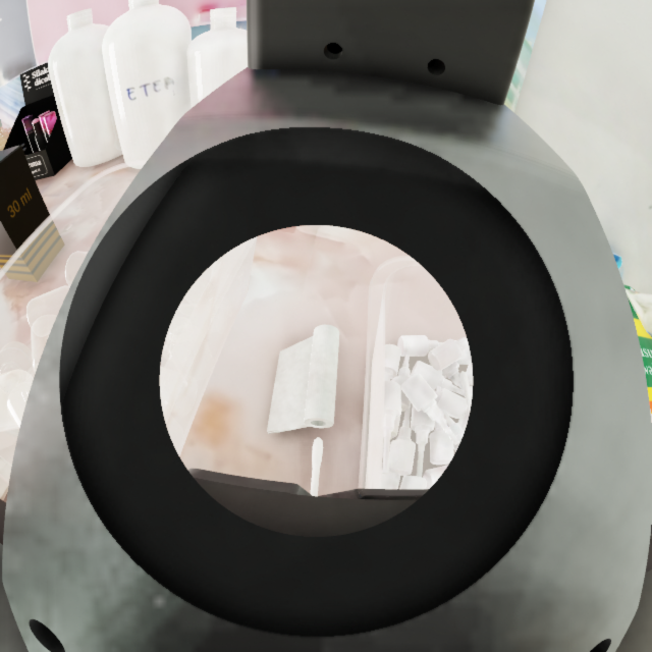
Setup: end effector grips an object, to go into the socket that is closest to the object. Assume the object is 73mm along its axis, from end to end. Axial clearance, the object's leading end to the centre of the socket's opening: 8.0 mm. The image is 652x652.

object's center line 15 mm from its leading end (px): [315, 473]
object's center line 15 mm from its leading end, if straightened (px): [315, 473]
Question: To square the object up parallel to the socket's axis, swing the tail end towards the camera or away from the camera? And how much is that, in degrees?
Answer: 0°
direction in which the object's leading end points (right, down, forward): [0.07, -0.80, 0.59]
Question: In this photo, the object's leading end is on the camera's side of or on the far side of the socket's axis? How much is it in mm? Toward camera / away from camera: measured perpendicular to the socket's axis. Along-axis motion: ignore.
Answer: 4.8 mm to the camera's side
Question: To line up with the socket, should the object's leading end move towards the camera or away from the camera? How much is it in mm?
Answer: 4.8 mm away
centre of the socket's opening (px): [318, 423]
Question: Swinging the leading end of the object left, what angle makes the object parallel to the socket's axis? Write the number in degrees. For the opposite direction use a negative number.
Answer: 0
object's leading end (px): [318, 437]
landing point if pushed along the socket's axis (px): [320, 419]
